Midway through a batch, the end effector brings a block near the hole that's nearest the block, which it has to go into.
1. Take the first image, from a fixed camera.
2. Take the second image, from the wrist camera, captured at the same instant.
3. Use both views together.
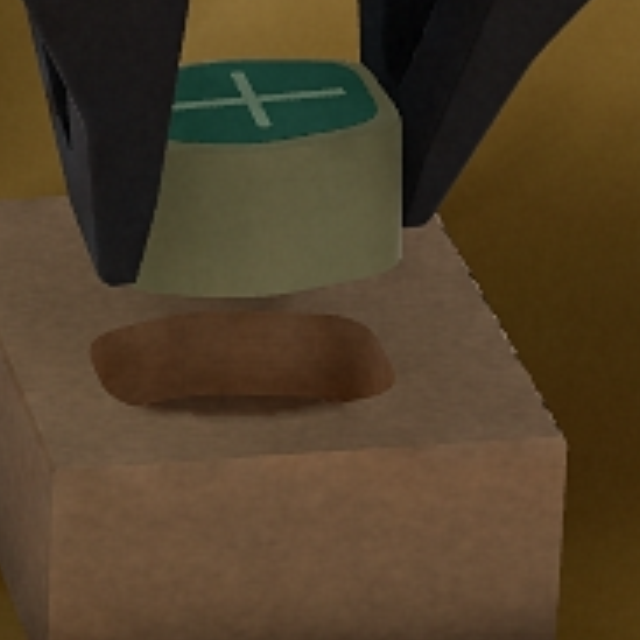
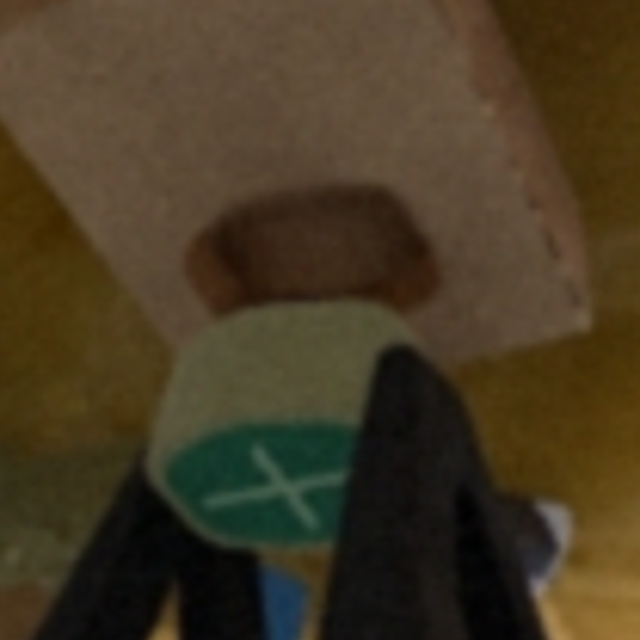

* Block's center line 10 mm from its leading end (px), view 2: (291, 444)
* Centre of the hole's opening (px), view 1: (240, 362)
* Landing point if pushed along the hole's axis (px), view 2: (318, 292)

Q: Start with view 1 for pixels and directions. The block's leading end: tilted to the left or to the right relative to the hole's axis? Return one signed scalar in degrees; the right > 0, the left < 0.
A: 2.2

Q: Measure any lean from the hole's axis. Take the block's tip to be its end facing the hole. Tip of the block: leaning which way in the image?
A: Right

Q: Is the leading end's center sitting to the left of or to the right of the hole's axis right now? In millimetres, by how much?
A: 0.3 mm right
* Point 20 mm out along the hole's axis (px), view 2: (289, 388)

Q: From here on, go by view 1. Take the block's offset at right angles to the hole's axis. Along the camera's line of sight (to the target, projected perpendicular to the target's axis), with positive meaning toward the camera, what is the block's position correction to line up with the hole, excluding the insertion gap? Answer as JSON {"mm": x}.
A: {"mm": -3.8}

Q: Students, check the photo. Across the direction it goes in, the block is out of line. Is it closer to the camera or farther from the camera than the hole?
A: Closer
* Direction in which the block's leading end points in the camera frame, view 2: [0.14, -0.69, 0.71]
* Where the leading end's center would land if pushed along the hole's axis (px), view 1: (243, 378)
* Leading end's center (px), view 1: (247, 245)
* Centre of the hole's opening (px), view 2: (309, 270)
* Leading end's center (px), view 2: (304, 379)
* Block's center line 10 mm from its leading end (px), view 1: (247, 156)
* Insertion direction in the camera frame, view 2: [0.11, -0.69, 0.72]

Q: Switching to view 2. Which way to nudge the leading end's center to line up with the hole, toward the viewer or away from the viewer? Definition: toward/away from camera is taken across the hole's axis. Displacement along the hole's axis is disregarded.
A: Toward
